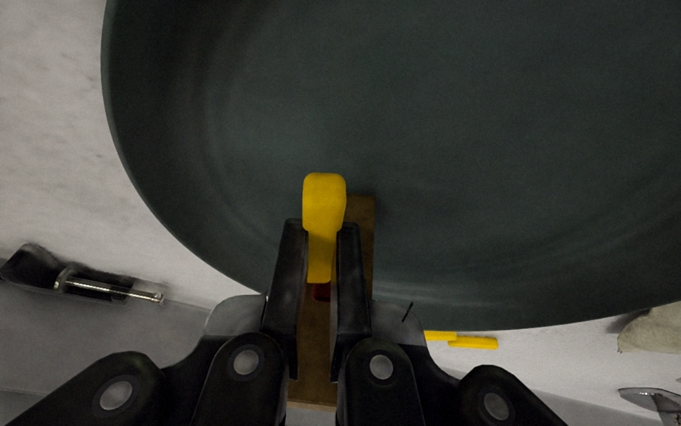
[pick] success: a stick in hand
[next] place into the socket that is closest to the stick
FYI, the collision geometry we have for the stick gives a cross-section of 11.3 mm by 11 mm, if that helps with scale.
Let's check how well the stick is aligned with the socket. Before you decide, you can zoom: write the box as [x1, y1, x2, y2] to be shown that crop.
[250, 180, 390, 320]
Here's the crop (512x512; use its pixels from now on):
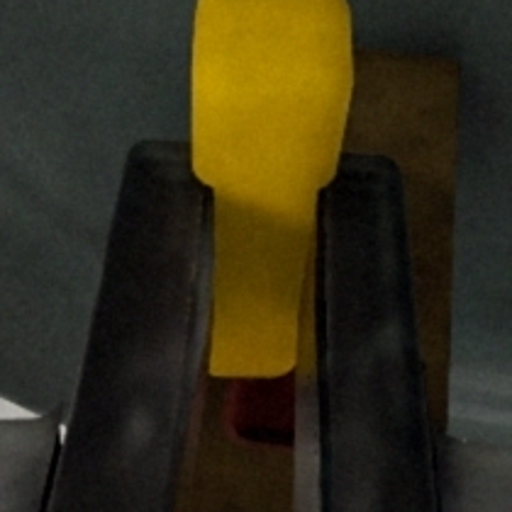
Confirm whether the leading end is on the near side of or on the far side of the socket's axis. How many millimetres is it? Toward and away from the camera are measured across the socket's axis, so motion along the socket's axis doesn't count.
1.7 mm to the far side
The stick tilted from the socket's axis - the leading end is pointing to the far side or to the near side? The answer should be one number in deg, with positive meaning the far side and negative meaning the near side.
1
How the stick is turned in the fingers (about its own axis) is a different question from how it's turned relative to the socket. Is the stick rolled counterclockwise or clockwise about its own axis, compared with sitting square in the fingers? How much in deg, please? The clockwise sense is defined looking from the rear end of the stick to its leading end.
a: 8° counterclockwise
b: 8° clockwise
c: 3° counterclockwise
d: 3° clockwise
c
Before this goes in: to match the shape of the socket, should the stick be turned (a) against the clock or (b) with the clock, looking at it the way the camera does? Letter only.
b
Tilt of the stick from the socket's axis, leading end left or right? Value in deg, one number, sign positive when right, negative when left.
0
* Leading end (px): (246, 334)
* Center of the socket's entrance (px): (284, 393)
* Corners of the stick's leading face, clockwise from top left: (199, 288), (294, 290), (294, 382), (195, 381)
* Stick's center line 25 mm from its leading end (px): (257, 220)
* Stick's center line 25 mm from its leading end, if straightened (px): (255, 214)
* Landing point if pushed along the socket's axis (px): (243, 374)
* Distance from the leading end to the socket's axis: 5.1 mm
